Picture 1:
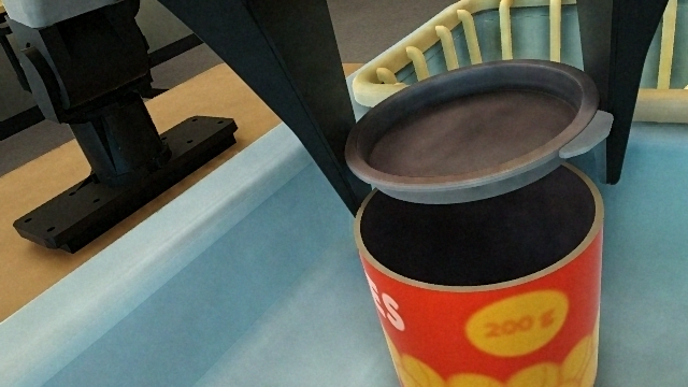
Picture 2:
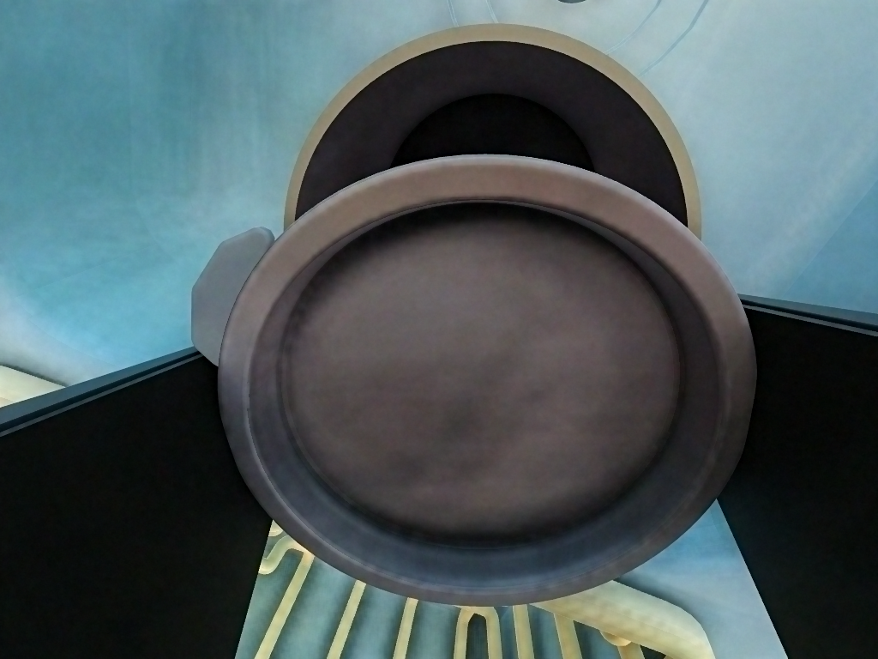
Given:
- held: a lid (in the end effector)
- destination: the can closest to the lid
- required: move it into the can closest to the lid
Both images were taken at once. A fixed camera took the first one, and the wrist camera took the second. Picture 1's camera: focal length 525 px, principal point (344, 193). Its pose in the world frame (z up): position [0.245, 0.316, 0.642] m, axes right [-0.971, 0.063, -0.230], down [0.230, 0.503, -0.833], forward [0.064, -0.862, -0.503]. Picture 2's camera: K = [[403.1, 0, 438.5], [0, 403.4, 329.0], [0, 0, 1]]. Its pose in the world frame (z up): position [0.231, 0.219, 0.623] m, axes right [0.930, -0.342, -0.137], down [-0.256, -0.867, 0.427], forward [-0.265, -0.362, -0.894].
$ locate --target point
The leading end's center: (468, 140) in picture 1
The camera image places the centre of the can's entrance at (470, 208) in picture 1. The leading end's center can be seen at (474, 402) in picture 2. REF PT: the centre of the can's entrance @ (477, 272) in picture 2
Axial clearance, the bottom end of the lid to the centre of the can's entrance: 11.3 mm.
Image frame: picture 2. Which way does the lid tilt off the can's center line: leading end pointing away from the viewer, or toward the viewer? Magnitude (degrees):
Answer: Away, 3°
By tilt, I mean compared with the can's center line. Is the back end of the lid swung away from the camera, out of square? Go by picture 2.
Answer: No
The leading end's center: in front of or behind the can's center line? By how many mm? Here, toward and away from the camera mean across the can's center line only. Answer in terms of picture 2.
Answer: Behind, 16.0 mm
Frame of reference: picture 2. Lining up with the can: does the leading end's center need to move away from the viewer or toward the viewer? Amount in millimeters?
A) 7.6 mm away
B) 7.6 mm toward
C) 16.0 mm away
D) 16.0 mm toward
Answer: D
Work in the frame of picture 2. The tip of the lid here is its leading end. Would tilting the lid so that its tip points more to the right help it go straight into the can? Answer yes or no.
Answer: yes
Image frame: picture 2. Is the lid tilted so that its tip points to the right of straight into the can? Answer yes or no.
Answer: no
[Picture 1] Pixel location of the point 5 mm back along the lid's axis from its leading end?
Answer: (464, 124)
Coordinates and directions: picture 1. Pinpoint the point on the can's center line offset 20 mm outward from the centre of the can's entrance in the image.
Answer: (461, 140)
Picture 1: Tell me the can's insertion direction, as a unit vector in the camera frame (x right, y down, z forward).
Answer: [0.23, 0.83, 0.50]
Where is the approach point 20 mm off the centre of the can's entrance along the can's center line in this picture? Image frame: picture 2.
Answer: (468, 327)
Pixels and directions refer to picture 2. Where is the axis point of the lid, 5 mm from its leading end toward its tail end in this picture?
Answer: (475, 423)
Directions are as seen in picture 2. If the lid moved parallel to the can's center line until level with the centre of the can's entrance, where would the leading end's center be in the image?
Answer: (478, 363)
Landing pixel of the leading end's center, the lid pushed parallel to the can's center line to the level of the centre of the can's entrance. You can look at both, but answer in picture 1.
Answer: (472, 175)
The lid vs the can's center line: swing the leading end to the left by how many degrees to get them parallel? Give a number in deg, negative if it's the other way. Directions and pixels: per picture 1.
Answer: 5
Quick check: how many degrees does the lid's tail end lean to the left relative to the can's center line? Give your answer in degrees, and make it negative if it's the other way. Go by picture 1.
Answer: 5
